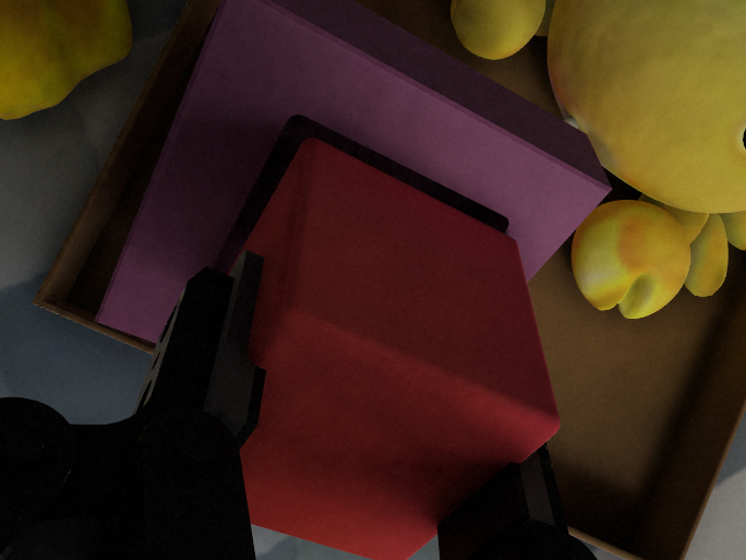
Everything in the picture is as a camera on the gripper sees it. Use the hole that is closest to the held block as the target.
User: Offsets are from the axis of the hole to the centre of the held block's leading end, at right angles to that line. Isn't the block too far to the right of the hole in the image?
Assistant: Yes

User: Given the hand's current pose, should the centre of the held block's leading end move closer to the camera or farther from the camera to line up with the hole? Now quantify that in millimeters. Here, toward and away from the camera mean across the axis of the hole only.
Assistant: Closer, 2 mm

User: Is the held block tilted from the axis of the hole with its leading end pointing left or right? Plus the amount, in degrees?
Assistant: Left, 1°

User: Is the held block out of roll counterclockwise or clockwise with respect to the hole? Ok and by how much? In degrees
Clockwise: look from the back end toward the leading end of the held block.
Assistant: Clockwise, 1°

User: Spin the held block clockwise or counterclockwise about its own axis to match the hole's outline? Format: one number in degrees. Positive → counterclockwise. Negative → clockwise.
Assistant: 1

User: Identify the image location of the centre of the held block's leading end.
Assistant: [358, 272]

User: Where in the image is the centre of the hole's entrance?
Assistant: [349, 258]

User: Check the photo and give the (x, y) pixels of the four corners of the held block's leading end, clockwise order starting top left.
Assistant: [308, 129], [519, 237], [395, 378], [209, 304]

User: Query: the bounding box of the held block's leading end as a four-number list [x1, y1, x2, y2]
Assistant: [209, 129, 519, 378]

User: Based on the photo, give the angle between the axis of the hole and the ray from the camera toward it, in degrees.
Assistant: 38°

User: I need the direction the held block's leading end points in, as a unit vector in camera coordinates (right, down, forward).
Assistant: [-0.01, -0.65, 0.76]

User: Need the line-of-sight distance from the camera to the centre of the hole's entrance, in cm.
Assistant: 15.3 cm

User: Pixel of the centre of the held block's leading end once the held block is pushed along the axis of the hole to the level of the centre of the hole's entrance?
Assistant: [358, 265]

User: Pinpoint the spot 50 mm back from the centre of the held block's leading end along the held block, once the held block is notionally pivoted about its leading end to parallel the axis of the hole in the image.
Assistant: [350, 463]

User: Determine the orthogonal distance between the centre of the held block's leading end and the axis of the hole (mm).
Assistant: 3 mm
